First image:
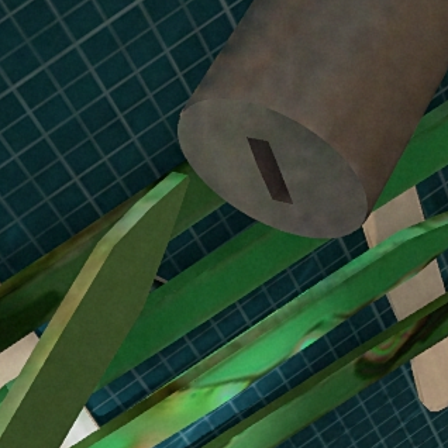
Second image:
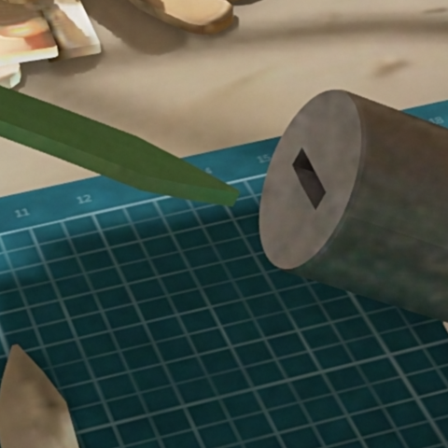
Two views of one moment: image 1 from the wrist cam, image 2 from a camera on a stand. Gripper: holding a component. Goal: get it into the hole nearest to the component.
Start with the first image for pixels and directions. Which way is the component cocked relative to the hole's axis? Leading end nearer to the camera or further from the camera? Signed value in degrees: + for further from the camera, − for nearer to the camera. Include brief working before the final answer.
Leading end at [181, 175]
30 mm back along its center line: [45, 392]
If it were straight, that would be at [43, 394]
The difference has a component of 2.8 px nearer to the camera
At about 2.97 px/mm, that's 2.8 / 2.97 = 0.9 mm
Its tail end leans asin(0.9 / 30) = 2° that way, so its leading end points further from the camera
So: +2
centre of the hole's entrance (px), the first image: [269, 171]
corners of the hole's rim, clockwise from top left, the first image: [245, 136], [268, 141], [293, 204], [271, 199]
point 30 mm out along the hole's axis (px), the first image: [141, 388]
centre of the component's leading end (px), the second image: [236, 198]
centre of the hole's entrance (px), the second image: [308, 178]
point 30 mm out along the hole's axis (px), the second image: [98, 106]
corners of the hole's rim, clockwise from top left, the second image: [302, 146], [326, 192], [314, 211], [291, 165]
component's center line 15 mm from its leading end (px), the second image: [134, 161]
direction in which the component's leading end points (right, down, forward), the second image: [0.85, 0.31, 0.42]
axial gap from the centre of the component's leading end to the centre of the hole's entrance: 5.7 mm
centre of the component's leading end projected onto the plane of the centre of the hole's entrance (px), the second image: [273, 210]
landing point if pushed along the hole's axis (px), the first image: [204, 138]
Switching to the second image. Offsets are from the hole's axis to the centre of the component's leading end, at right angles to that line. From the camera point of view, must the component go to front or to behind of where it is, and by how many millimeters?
To front, 6.4 mm
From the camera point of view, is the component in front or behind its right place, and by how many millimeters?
Behind, 6.4 mm
